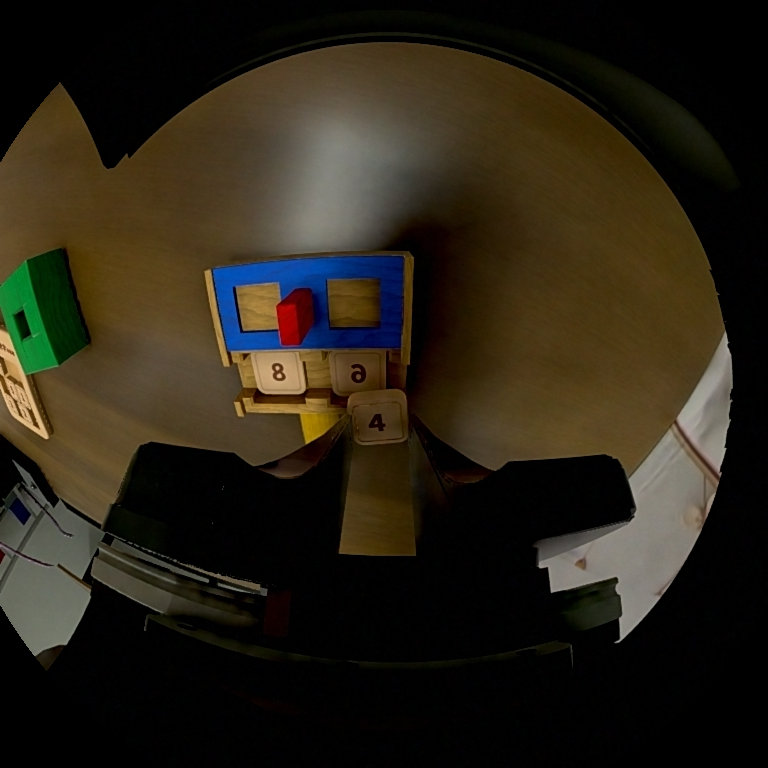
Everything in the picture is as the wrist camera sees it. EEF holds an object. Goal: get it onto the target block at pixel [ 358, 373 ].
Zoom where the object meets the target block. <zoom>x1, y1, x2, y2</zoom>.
<zoom>290, 330, 460, 500</zoom>
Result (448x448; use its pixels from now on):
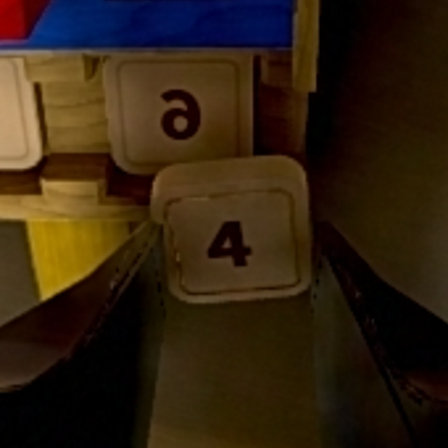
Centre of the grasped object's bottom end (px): (235, 220)
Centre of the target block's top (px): (179, 114)
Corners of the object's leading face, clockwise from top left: (148, 165), (303, 150), (314, 269), (174, 281)
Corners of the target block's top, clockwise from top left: (99, 46), (254, 45), (254, 176), (112, 177)
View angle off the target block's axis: 29°
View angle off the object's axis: 37°
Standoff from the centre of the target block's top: 10.1 mm
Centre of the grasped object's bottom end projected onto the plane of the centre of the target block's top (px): (235, 189)
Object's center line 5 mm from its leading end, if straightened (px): (234, 236)

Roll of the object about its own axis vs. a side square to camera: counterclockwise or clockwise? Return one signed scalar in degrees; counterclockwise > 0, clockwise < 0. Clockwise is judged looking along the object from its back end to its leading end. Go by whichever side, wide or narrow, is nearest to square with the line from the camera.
+9

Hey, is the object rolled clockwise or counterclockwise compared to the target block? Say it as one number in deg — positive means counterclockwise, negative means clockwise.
+7

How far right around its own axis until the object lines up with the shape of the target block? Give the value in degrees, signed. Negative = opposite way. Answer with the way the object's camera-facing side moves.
+7

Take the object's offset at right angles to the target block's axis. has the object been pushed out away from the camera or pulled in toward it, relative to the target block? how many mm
pushed out away from the camera, 16.3 mm

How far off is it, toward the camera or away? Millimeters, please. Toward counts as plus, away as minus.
-16.3 mm
